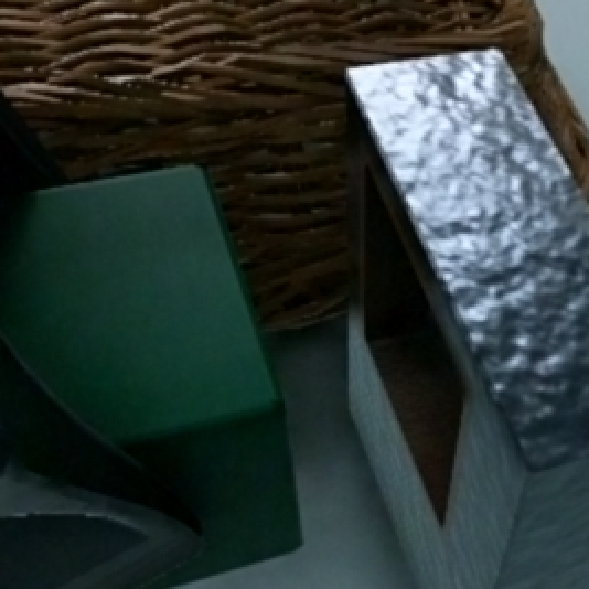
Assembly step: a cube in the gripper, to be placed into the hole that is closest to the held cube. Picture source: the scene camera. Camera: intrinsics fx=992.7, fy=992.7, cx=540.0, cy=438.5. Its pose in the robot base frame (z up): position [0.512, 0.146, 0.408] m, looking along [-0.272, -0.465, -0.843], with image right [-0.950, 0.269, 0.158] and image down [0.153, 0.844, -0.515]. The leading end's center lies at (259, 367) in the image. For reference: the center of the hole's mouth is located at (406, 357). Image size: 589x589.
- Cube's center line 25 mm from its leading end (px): (106, 403)
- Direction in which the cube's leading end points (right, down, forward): [0.92, -0.26, 0.31]
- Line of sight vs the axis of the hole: 77°
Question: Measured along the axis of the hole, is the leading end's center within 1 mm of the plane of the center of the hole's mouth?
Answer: No
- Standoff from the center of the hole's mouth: 28.0 mm
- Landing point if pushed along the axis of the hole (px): (414, 331)
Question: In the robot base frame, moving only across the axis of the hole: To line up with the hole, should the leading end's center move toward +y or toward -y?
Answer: -y
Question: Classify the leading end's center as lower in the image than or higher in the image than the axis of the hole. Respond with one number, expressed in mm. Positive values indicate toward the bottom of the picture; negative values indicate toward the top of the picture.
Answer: -4.3
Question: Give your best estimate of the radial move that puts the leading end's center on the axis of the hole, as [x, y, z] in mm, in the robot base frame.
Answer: [0.4, -2.9, -11.9]
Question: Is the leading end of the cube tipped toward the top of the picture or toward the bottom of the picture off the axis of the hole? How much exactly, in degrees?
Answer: 0°
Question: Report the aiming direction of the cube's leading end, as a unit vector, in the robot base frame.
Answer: [-0.99, -0.11, 0.02]
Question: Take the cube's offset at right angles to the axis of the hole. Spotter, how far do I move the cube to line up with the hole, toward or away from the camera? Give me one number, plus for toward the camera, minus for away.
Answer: -11.5 mm
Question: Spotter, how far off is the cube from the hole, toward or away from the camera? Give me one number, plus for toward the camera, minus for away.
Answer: +11.5 mm
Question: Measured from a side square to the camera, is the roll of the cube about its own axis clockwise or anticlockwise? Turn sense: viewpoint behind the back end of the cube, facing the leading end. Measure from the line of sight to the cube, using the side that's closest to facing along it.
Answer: Anticlockwise
